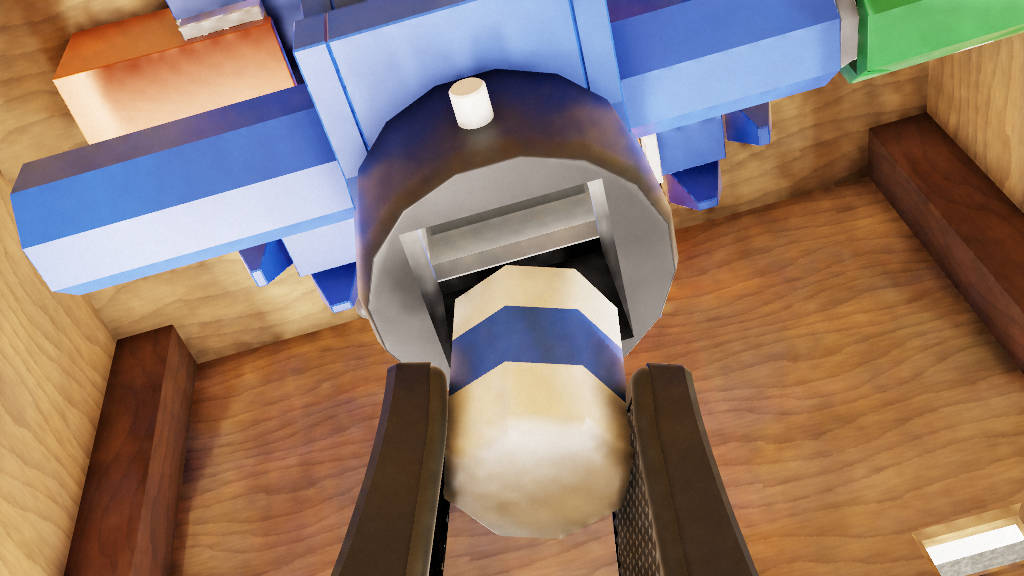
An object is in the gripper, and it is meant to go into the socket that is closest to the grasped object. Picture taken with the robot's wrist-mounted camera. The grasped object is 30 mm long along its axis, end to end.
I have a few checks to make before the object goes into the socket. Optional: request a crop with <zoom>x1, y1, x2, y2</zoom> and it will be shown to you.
<zoom>230, 0, 790, 560</zoom>
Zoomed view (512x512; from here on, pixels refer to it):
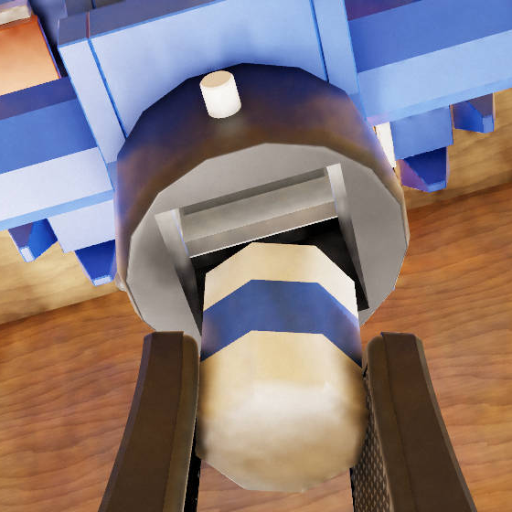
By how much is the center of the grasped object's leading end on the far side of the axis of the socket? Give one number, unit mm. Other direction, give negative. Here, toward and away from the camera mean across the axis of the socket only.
1.8
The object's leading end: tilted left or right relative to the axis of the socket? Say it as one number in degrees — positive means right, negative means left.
8.7
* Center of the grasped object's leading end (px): [277, 291]
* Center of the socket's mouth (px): [268, 264]
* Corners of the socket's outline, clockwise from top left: [153, 214], [340, 162], [370, 308], [206, 353]
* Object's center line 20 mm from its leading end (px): [279, 390]
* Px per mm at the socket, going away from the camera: 4.9
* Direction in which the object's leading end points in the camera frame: [0.00, -0.64, 0.76]
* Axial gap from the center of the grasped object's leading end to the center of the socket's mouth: 4.6 mm
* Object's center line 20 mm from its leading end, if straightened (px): [302, 387]
